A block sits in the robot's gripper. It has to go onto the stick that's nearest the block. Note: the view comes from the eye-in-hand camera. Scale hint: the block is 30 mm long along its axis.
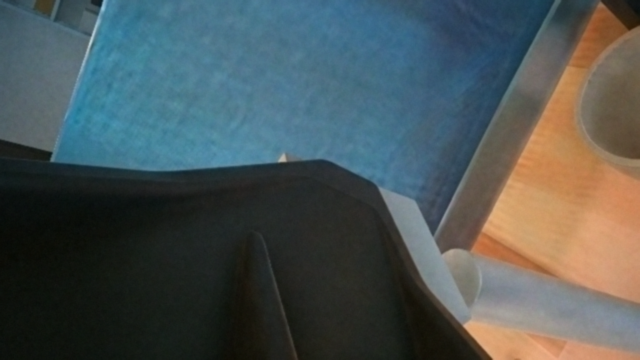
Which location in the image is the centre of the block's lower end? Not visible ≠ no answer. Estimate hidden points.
(393, 297)
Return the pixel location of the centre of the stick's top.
(452, 281)
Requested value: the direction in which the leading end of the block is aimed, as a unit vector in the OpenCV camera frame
[0.83, 0.29, 0.47]
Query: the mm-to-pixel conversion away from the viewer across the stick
3.5
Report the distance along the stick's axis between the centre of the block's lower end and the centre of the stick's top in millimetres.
18.1 mm
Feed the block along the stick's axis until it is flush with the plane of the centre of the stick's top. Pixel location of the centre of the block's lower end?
(457, 311)
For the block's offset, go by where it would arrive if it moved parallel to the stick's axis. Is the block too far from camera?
No
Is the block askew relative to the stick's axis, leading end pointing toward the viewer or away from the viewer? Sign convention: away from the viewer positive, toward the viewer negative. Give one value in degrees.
-1
